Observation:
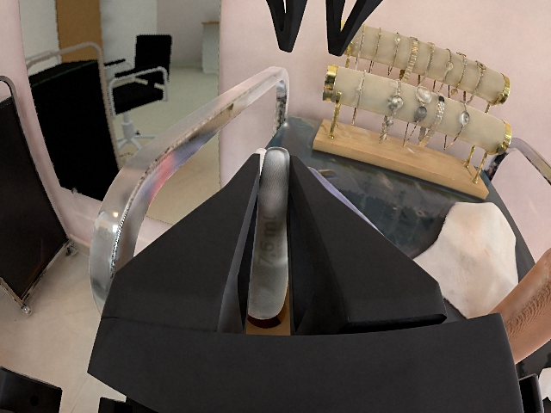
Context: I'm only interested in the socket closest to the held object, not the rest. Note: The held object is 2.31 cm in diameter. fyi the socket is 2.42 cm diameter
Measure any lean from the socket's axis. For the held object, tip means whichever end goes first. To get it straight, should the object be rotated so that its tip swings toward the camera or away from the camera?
Away from the camera
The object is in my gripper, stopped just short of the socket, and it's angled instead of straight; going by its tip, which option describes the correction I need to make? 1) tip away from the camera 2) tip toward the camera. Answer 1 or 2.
1
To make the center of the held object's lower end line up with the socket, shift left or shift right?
right
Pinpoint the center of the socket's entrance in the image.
(265, 309)
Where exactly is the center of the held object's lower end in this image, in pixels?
(262, 305)
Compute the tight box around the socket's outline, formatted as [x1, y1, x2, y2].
[243, 291, 286, 328]
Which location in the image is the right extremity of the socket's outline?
(287, 311)
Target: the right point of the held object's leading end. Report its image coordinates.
(281, 307)
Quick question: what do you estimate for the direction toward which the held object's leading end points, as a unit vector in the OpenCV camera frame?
[-0.09, 0.85, 0.53]
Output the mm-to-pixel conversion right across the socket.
1.8
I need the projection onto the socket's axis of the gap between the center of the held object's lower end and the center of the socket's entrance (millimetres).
5.0
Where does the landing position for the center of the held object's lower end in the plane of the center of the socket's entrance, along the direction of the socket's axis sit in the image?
(261, 309)
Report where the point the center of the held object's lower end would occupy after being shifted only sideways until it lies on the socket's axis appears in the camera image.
(266, 305)
